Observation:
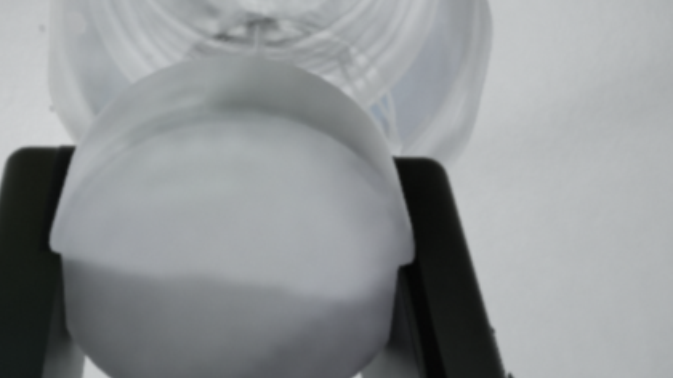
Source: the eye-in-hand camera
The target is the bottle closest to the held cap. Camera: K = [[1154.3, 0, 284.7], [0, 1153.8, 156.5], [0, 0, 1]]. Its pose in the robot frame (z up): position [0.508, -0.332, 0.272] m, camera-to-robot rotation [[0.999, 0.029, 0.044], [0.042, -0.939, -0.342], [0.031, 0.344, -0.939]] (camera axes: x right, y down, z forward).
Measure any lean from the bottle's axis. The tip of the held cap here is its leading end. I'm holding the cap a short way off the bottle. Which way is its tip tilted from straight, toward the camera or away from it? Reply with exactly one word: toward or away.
toward
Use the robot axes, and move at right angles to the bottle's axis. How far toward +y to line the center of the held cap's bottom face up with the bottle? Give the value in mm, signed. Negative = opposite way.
0
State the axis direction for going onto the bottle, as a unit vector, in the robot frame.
[0.00, 0.00, -1.00]
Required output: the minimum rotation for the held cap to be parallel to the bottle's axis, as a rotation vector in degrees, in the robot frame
[-7, -1, 0]
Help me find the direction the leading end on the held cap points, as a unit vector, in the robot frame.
[-0.01, 0.12, -0.99]
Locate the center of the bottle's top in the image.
[279, 165]
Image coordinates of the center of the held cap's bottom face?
[233, 204]
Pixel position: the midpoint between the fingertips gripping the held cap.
[228, 238]
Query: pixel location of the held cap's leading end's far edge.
[238, 340]
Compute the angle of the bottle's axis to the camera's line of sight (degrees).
21
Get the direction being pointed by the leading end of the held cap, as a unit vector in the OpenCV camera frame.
[-0.04, -0.45, 0.89]
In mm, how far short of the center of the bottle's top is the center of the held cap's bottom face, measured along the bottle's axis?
10 mm
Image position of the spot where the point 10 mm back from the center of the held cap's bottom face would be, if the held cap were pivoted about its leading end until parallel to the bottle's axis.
[232, 251]
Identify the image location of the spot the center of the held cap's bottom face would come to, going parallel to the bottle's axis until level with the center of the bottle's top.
[234, 165]
